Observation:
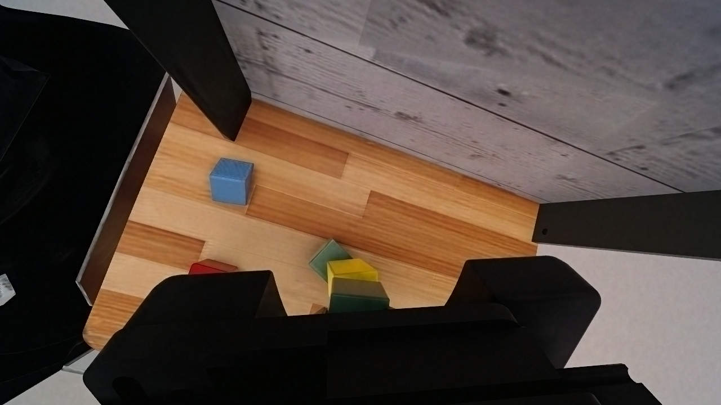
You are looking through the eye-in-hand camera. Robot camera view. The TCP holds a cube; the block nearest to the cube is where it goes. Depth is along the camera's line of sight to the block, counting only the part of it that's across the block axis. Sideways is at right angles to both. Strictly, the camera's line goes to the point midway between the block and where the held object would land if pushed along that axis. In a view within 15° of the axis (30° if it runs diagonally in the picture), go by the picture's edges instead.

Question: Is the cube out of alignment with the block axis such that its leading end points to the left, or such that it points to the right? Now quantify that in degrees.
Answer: 8° right

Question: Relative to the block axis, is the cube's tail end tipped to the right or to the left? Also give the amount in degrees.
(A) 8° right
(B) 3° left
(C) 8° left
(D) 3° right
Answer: C

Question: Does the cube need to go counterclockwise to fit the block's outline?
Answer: Yes

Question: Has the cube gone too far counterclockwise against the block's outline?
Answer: No

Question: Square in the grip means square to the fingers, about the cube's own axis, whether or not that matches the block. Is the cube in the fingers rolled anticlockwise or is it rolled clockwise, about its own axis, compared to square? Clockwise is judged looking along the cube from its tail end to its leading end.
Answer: clockwise
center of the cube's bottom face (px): [354, 303]
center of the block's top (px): [357, 295]
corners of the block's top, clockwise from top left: [333, 274], [377, 270], [380, 315], [336, 321]
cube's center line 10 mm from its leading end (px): [355, 310]
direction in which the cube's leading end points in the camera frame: [-0.08, -0.01, 1.00]
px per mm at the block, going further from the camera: 1.6
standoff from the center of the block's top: 11.8 mm
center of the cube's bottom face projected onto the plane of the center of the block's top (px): [351, 297]
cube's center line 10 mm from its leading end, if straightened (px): [356, 308]
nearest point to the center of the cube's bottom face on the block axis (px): [360, 300]
